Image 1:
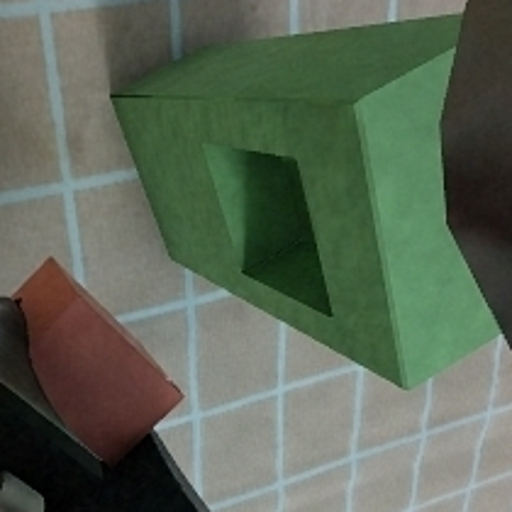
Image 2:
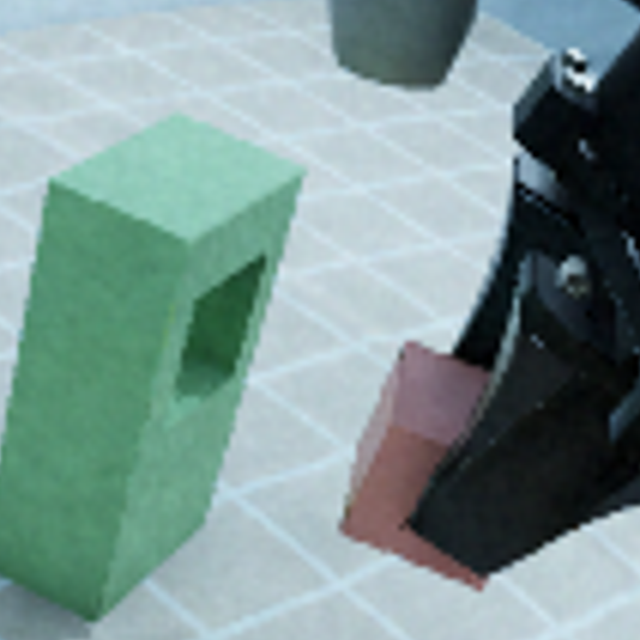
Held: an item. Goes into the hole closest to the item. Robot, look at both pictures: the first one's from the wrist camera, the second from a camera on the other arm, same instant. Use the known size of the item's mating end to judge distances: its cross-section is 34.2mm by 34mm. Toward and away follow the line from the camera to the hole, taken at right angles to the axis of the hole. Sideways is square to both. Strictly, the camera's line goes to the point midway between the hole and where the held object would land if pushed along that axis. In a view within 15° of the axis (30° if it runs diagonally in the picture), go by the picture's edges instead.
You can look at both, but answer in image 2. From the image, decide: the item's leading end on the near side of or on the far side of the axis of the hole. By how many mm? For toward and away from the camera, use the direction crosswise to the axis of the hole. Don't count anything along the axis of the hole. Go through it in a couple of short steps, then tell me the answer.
Image 2: leading end at (371, 434), hole at (216, 340)
Image 1: leading end at (115, 321), hole at (264, 226)
Let g be the gap along the axis, d the offset away from image 2's camera, and s the offset downward in image 2
s ≈ 2.9 mm
In image 2 it looks 38.6 mm out along the axis: 0.95 g + 0.3 d = 38.6
In image 1 it looks 2.1 mm across the axis (down is positive): 0.53 d - 0.85 s = 2.1
Solving: g = 37.9 mm, d = 8.6 mm
Answer: 8.6 mm to the far side
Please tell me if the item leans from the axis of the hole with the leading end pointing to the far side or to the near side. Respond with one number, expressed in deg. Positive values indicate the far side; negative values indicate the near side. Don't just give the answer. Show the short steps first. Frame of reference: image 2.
If it were straight, the item would be seen about 78° from end-on
It's seen about 96° from end-on
Its back end leans 96 - 78 = 18° to the far side, so its leading end points to the near side
Answer: -18
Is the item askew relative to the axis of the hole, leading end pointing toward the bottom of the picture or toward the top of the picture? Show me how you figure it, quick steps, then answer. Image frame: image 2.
Leading end at (371, 434)
10 mm back along its center line: (414, 452)
If it were straight, that would be at (411, 456)
The difference has a component of 5.0 px toward the top of the picture
At about 4.42 px/mm, that's 5.0 / 4.42 = 1.1 mm
Its back end leans asin(1.1 / 10) = 6° that way, so its leading end points toward the bottom of the picture
Answer: Down
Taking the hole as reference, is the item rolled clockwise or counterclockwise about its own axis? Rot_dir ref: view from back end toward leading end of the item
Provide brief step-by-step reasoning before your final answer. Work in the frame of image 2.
Across its leading end, its midline runs from (345, 488) to (397, 377)
Matched to the hole, that would run from (345, 491) to (398, 374)
So it's rolled about 4° counterclockwise
Answer: Counterclockwise
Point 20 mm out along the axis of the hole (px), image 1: (187, 270)
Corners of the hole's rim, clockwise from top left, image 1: (201, 142), (296, 157), (333, 318), (242, 273)
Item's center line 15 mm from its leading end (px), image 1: (68, 367)
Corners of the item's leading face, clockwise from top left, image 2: (405, 335), (389, 421), (336, 534), (354, 445)
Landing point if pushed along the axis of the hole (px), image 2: (221, 356)
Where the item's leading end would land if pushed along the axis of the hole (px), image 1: (253, 242)
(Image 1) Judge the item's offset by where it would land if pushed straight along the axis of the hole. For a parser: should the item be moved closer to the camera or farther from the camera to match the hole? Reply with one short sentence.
It should be moved closer to the camera.
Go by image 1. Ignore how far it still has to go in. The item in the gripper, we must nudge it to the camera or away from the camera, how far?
To the camera, 8.8 mm.
